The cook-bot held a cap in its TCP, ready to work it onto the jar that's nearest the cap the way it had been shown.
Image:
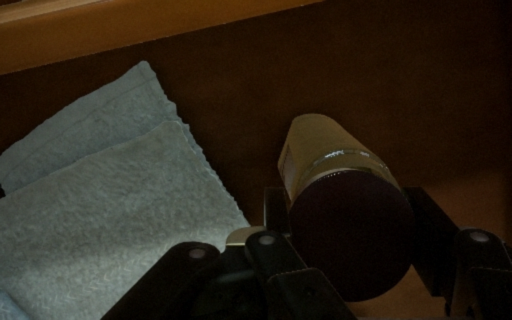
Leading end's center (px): (344, 230)
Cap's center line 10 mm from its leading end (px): (350, 235)
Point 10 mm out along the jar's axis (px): (361, 219)
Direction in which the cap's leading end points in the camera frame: [0.01, -0.02, 1.00]
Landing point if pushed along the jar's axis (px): (336, 215)

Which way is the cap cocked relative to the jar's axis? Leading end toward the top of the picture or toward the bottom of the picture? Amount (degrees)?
Down, 15.1 deg

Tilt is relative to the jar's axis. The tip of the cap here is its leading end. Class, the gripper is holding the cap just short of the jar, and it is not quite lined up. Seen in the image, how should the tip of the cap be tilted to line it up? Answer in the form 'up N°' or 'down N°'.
up 15.1°

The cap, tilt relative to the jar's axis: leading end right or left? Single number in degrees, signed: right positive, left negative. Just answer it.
+4.2

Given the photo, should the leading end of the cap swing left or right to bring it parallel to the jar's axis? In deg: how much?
Left, 4.2 deg

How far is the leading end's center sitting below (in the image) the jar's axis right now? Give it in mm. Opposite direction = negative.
+2

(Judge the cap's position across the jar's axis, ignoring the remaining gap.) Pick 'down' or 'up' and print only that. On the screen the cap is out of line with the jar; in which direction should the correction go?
up
